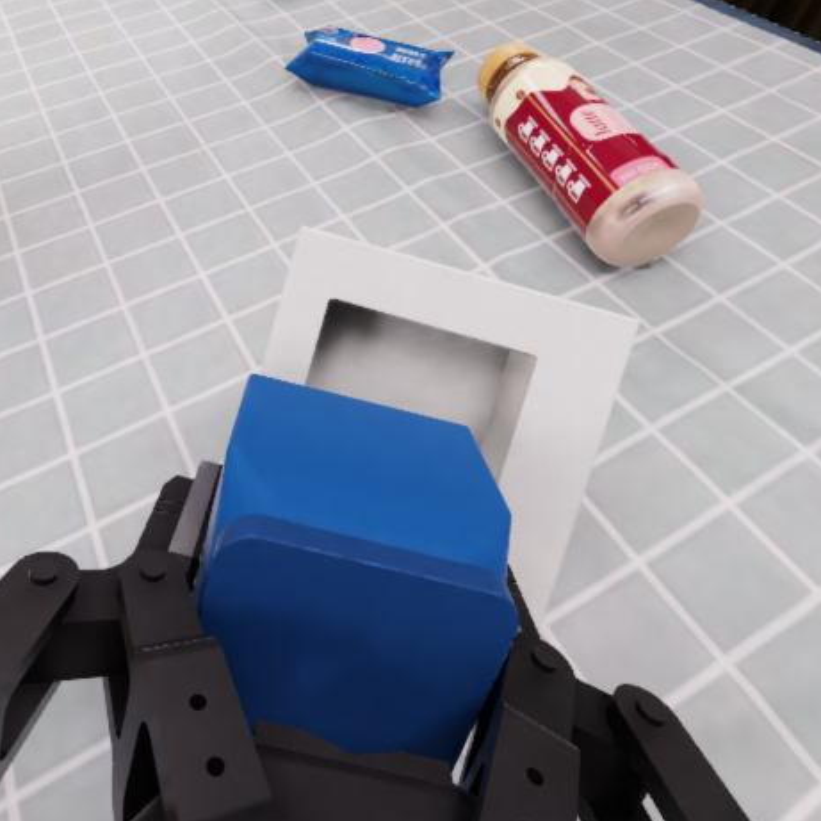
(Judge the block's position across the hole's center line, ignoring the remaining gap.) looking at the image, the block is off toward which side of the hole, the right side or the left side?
the left side

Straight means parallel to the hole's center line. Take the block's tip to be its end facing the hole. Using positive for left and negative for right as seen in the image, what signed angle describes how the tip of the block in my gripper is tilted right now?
-4°

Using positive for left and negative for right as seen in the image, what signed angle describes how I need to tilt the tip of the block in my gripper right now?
4°

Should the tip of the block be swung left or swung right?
It should be swung left.

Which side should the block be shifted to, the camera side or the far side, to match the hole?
The camera side, 9.7 mm.

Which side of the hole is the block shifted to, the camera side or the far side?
The far side, 9.7 mm.

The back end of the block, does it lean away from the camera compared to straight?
Yes

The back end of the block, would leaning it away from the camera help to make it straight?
No
